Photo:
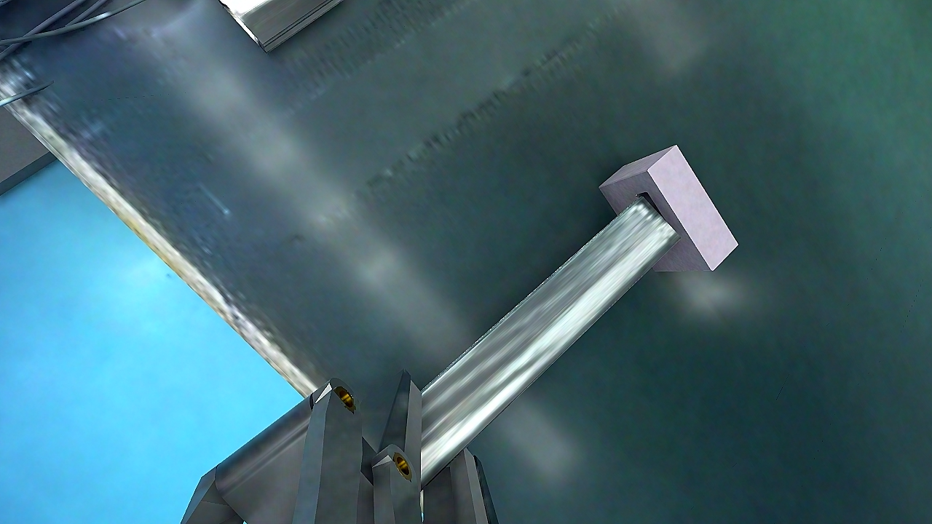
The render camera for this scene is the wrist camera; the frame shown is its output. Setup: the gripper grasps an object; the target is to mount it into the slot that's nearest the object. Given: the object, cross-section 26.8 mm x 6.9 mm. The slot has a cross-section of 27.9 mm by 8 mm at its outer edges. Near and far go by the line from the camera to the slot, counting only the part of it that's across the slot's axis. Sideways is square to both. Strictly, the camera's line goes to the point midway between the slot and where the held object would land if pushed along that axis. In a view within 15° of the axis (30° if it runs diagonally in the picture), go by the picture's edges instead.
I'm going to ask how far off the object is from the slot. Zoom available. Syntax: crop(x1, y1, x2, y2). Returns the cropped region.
crop(540, 160, 740, 360)
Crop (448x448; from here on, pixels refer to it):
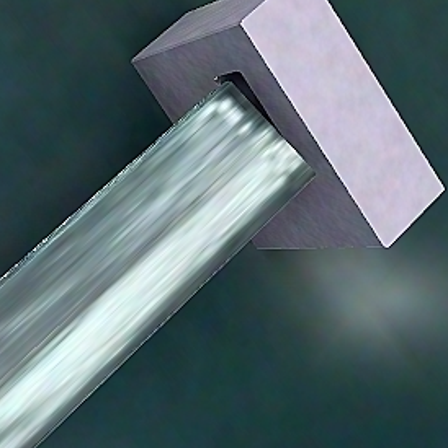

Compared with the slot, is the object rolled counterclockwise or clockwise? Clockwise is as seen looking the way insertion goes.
Counterclockwise

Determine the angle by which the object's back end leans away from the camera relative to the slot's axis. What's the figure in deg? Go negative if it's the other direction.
-1

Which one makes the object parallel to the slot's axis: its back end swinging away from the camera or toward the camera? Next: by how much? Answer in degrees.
1 degree away

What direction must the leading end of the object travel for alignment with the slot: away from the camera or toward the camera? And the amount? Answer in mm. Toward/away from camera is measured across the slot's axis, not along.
3.3 mm away

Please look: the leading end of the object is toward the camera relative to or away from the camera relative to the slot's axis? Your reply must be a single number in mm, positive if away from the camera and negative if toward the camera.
-3.3
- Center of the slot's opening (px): (260, 126)
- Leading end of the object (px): (263, 132)
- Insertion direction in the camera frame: [0.75, -0.61, 0.24]
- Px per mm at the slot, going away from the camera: 3.0
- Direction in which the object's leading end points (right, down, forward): [0.75, -0.61, 0.25]
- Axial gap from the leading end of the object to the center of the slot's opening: 3.1 mm
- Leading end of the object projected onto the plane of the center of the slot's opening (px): (272, 123)
